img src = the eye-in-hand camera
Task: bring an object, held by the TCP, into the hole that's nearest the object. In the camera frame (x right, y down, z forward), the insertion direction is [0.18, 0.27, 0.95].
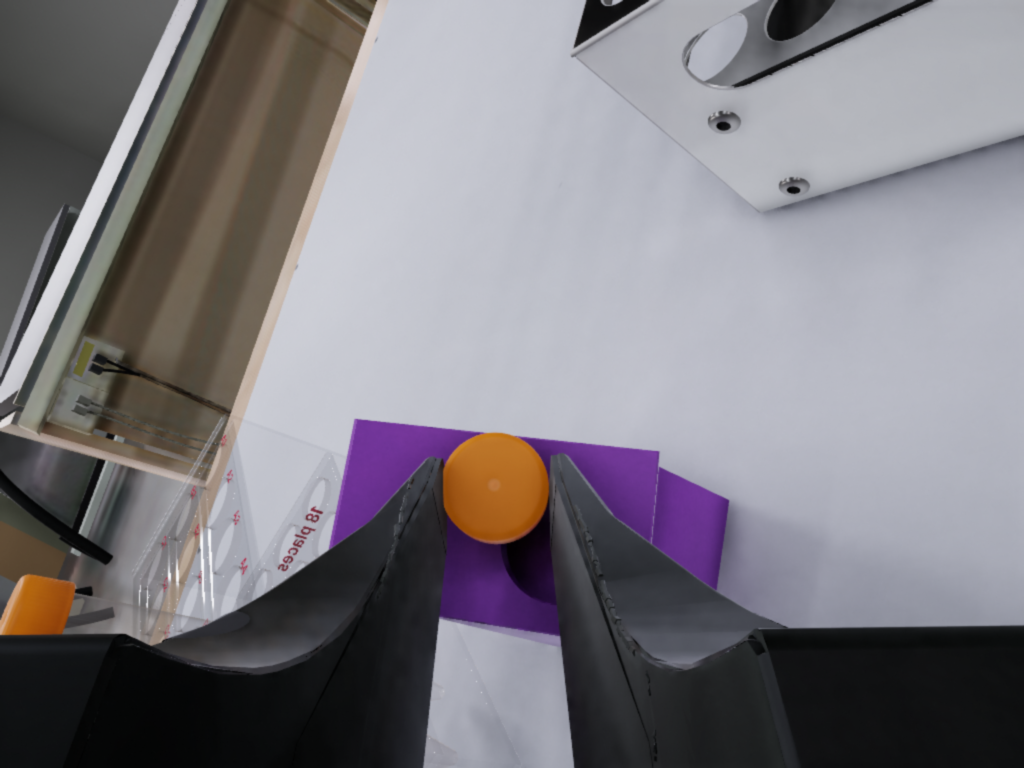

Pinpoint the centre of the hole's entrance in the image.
(558,543)
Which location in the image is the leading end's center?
(496,491)
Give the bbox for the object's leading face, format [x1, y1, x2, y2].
[445, 440, 548, 544]
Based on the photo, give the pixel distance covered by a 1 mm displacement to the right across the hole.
4.9
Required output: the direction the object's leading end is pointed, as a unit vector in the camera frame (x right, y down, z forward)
[0.03, 0.25, 0.97]
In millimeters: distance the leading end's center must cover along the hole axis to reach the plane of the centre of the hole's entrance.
Can't tell exactly when looking along the axis: roughly 0 to 15 mm. A look from the side would help.
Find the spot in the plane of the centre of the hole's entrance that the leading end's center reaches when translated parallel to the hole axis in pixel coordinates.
(499,493)
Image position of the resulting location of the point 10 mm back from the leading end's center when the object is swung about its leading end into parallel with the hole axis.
(486,484)
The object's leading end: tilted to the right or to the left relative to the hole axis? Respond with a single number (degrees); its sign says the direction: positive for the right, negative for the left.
-8.3
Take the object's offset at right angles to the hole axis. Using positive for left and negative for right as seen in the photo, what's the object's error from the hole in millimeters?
+12.1 mm
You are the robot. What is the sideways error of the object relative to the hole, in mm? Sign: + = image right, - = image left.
-12.1 mm
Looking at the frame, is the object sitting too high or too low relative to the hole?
Too high
